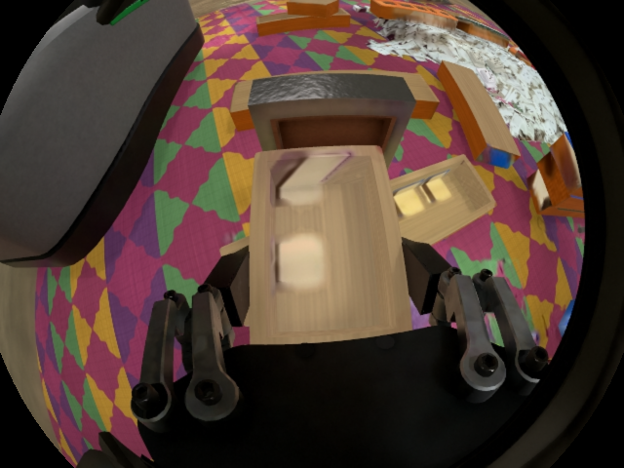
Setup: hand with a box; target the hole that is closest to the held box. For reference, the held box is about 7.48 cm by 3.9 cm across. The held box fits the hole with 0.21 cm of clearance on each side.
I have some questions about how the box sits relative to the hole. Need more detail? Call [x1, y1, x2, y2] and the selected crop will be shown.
[120, 60, 470, 410]
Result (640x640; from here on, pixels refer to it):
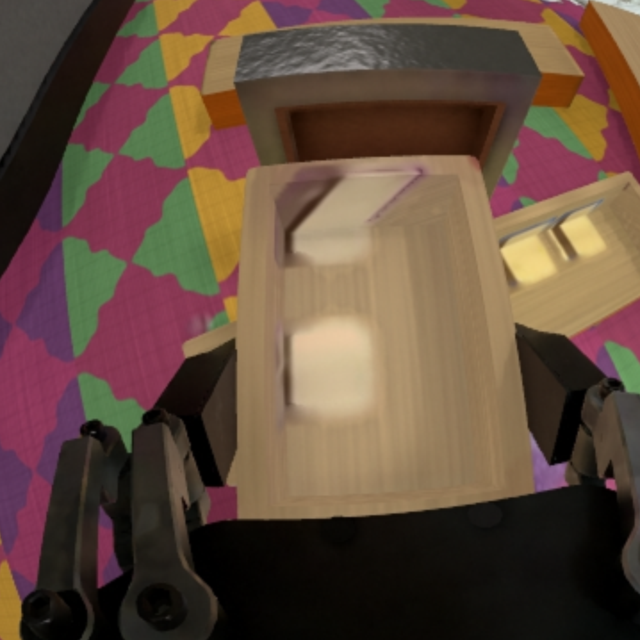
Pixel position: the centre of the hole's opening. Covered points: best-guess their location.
(390, 142)
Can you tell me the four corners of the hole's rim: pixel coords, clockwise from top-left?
(283, 110), (497, 105), (474, 173), (299, 180)
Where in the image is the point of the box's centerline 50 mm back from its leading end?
(373, 327)
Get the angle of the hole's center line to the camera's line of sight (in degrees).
48°
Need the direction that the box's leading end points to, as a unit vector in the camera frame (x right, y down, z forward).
[-0.05, -0.95, 0.32]
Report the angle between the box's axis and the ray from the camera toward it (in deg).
54°
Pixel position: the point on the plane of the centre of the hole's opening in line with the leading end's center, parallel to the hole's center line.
(358, 136)
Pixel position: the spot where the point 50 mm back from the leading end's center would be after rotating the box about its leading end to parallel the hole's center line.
(373, 327)
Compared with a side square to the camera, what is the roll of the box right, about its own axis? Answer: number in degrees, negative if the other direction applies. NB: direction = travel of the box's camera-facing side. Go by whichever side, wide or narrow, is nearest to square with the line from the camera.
2
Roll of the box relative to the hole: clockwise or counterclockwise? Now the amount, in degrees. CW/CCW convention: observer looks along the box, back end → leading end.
0°
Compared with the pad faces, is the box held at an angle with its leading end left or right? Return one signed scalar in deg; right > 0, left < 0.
0
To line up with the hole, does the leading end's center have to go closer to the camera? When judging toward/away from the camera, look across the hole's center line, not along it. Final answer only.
no
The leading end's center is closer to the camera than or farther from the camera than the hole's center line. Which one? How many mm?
closer, 6 mm
